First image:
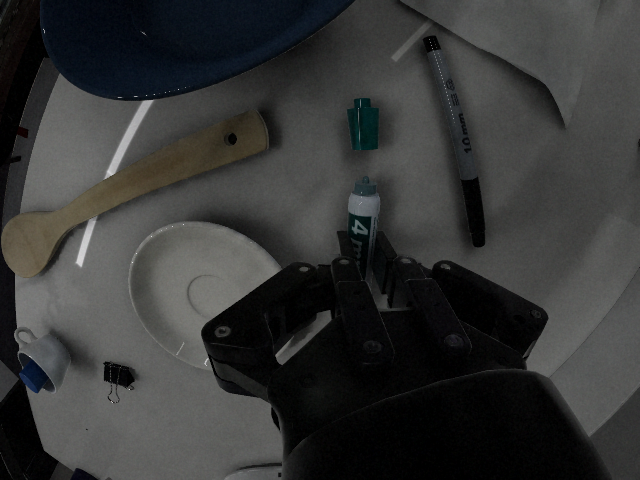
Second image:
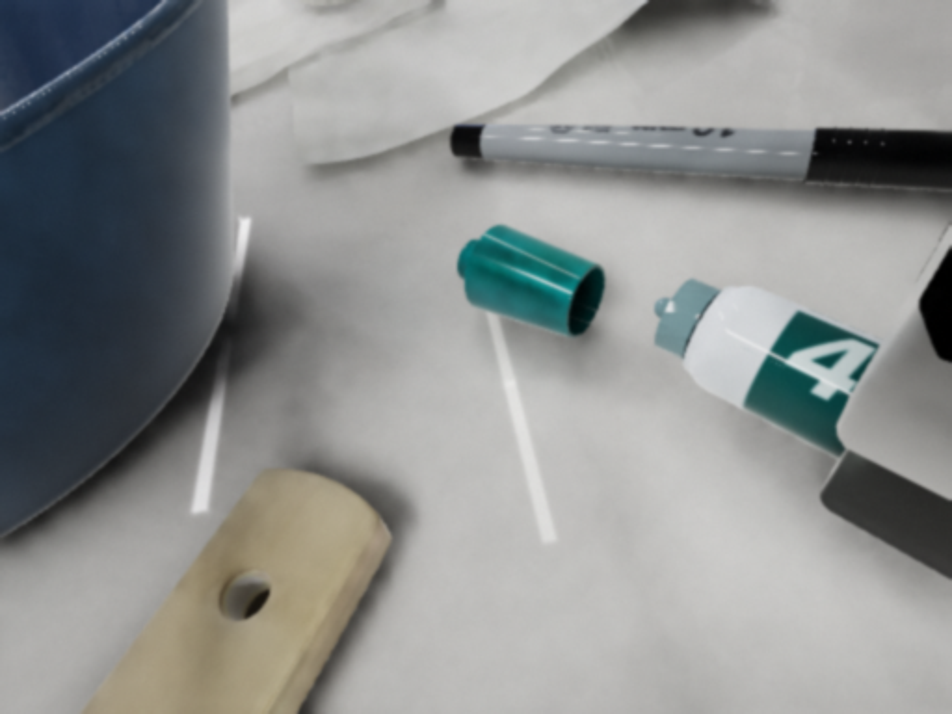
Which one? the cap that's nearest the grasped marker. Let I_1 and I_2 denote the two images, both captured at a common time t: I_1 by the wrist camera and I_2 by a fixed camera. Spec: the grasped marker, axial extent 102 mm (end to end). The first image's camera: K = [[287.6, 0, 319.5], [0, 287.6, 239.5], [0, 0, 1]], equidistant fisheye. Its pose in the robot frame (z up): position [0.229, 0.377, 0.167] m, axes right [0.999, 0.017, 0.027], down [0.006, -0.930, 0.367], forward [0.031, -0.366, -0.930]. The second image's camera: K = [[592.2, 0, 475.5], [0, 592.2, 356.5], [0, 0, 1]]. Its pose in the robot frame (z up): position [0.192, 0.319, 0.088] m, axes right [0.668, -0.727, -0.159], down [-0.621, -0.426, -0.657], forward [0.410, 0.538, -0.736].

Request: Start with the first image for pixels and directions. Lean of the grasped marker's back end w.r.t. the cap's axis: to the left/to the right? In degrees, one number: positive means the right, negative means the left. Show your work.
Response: Leading end at (366, 176)
50 mm back along its center line: (359, 258)
If it were straight, that would be at (368, 260)
The difference has a component of 8.5 px to the left
At about 1.68 px/mm, that's 8.5 / 1.68 = 5.1 mm
Its back end leans asin(5.1 / 50) = 6° that way, so its leading end points to the right
Answer: -6
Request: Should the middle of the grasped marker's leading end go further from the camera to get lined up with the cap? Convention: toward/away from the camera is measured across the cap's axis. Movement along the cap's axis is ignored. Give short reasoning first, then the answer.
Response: The first image: leading end at (366, 176), cap at (365, 149)
The second image: leading end at (655, 303), cap at (586, 301)
Let g be the gap along the axis, d the offset away from the first image's camera, and s the offset to the right in the first image
s ≈ -0.1 mm
In the first image it looks 14.5 mm out along the axis: 1.0 g - 0.07 d = 14.5
In the second image it looks -3.6 mm across the axis (down is positive): 0.53 d - 0.85 s = -3.6
Solving: g = 14.0 mm, d = -7.0 mm
Answer: Yes
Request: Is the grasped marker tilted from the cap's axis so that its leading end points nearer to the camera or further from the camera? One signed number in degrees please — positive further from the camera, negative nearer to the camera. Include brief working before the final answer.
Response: Leading end at (366, 176)
50 mm back along its center line: (359, 258)
If it were straight, that would be at (368, 260)
The difference has a component of 1.4 px further from the camera
At about 0.74 px/mm, that's 1.4 / 0.74 = 1.9 mm
Its back end leans asin(1.9 / 50) = 2° that way, so its leading end points nearer to the camera
Answer: -2
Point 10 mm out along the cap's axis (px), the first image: (365, 166)
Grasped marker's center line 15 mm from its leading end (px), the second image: (741, 344)
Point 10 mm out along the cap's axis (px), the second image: (635, 319)
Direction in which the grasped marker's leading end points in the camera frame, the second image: [-0.74, -0.46, 0.50]
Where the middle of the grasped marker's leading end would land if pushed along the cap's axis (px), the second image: (581, 278)
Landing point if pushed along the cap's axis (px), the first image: (365, 150)
